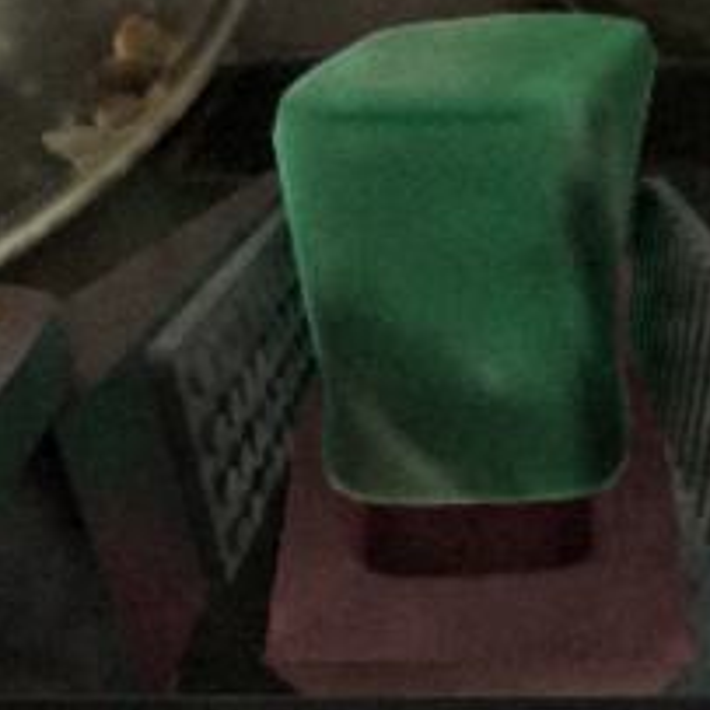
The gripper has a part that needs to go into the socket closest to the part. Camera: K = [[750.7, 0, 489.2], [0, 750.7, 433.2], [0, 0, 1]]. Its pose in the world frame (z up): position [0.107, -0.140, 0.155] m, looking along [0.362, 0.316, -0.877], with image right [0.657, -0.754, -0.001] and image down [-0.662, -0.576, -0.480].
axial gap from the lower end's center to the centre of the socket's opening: 18.6 mm
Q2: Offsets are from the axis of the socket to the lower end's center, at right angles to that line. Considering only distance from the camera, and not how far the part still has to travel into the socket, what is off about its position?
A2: It is too close to the camera
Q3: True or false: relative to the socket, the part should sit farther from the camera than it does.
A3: True
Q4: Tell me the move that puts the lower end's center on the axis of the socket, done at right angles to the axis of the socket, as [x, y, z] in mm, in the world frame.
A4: [2.8, 3.1, 0.0]
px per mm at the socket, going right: 6.0
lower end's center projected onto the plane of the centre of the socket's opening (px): [482, 451]
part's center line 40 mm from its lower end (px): [479, 87]
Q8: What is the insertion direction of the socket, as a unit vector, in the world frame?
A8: [0.00, 0.00, -1.00]
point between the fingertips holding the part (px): [484, 259]
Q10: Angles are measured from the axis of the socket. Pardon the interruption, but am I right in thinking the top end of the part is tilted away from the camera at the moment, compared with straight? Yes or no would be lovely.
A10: Yes
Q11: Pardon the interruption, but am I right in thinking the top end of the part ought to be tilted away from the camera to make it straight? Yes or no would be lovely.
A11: No
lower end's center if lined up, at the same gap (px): [478, 366]
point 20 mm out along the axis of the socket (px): [478, 360]
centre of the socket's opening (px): [479, 428]
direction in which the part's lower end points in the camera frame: [0.00, 0.79, 0.62]
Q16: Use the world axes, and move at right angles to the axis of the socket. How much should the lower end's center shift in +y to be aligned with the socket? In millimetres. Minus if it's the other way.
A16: 3.1
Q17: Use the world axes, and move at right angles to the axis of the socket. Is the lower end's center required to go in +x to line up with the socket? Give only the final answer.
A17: yes
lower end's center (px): [481, 390]
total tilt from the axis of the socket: 23 degrees
